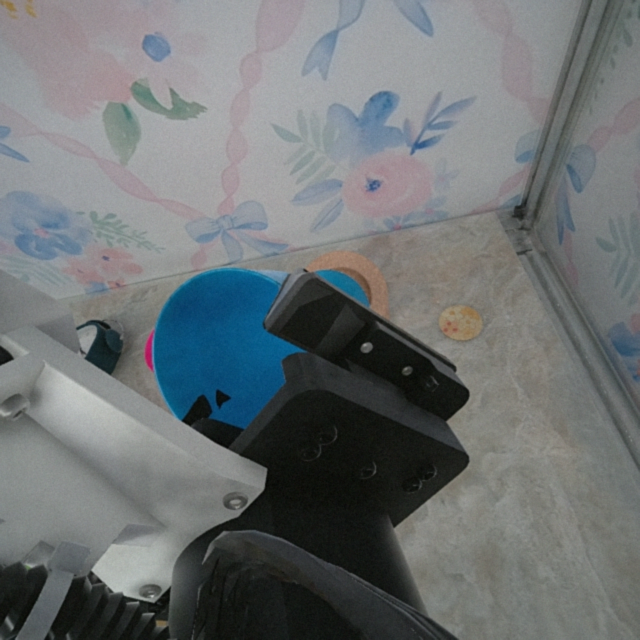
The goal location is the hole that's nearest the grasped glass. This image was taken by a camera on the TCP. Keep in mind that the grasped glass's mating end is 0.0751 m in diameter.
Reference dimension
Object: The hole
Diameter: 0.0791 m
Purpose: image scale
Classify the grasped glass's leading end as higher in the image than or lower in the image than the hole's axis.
lower
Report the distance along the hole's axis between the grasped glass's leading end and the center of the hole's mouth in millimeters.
Hard to tell from nearly end-on: roughly 139 to 188 mm. A side view would help.
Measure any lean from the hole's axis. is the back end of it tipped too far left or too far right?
left
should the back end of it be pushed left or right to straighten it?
right
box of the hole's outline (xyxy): [311, 267, 371, 327]
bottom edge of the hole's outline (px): (340, 327)
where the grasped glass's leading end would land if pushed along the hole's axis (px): (345, 304)
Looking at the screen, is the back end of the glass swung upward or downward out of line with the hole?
downward
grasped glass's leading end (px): (327, 313)
